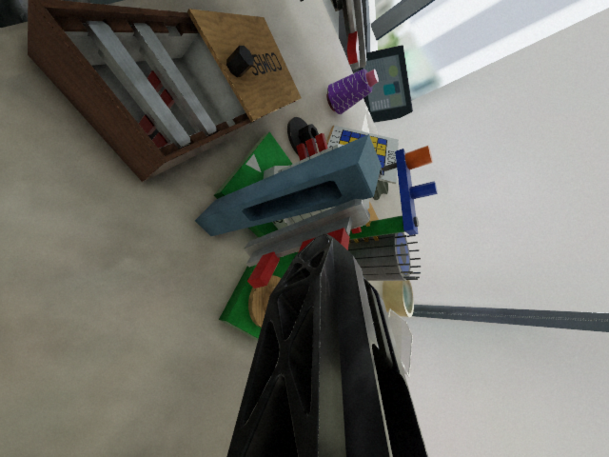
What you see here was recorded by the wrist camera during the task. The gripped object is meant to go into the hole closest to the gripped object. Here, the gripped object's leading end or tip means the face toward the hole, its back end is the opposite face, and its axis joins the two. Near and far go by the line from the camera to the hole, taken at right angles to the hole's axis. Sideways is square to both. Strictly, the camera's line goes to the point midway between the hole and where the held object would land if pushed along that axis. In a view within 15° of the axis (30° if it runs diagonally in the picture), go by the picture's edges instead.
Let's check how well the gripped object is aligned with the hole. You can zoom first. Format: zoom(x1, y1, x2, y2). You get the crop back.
zoom(210, 120, 490, 400)
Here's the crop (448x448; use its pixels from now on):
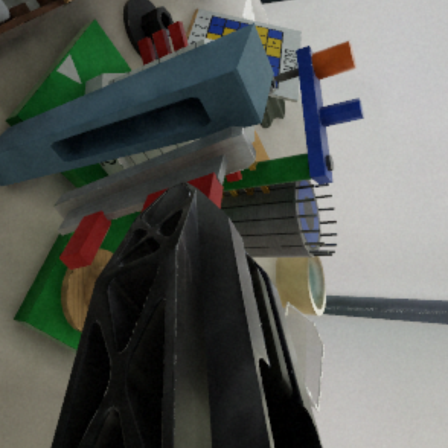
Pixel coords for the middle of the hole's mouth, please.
(118, 135)
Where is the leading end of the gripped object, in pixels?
(143, 177)
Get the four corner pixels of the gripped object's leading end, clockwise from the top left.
(57, 196), (241, 121), (258, 152), (75, 216)
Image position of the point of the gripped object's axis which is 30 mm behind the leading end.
(116, 236)
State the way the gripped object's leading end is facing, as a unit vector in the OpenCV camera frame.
[0.25, -0.59, 0.77]
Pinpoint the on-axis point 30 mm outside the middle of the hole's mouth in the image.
(84, 187)
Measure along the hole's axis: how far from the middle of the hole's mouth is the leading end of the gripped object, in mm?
19.4 mm
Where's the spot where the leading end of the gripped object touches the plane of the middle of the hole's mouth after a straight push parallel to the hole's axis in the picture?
(160, 143)
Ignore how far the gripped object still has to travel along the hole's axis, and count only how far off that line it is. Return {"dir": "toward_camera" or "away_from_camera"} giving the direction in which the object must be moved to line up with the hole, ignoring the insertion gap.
{"dir": "away_from_camera"}
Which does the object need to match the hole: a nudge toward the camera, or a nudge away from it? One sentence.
It needs a nudge away from the camera.
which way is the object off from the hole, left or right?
right
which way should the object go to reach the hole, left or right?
left
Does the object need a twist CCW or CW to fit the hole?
It needs a 3° twist CW.
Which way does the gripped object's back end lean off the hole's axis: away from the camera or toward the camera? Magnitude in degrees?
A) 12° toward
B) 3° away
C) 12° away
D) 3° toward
A
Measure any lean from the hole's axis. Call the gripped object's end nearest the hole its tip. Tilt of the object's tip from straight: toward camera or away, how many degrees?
Away, 12°
